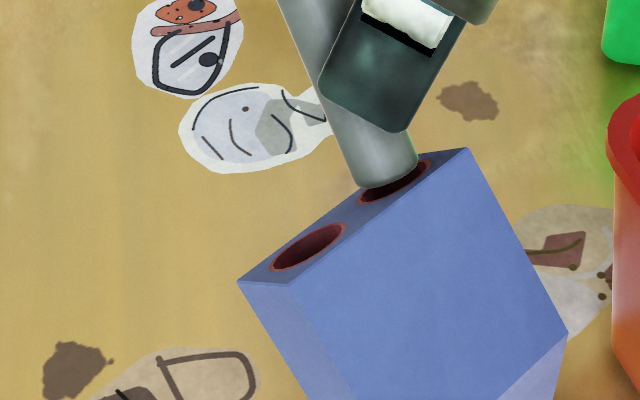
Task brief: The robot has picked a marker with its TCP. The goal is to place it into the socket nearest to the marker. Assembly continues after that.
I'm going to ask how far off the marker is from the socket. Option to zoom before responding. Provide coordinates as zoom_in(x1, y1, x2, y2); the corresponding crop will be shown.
zoom_in(230, 0, 510, 280)
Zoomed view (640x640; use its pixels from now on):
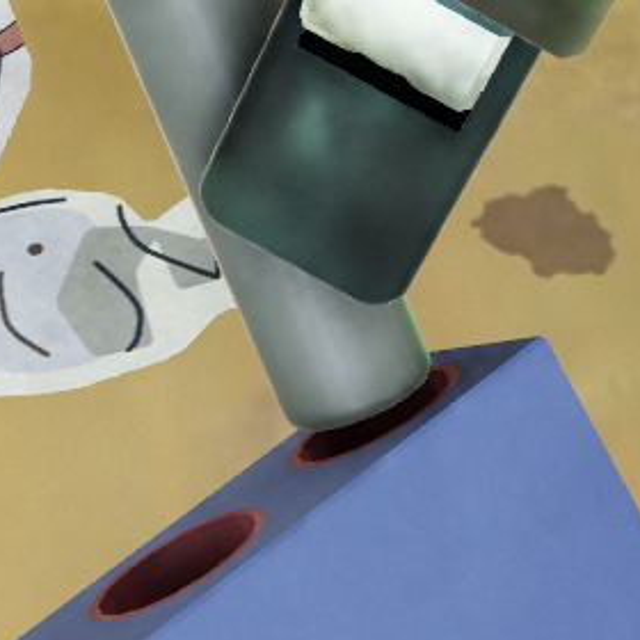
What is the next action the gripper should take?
Tilt the marker's rear end 7° to the left, pivoting on its leading end. Then push it straight in.
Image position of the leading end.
(362, 401)
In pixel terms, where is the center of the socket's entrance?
(374, 415)
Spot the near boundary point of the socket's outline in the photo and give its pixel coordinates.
(384, 434)
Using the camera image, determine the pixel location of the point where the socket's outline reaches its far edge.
(363, 397)
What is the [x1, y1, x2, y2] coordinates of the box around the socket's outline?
[297, 369, 451, 461]
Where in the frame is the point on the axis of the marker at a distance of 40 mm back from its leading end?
(209, 33)
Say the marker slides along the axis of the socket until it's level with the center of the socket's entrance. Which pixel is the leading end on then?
(371, 417)
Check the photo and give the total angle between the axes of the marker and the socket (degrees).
7°
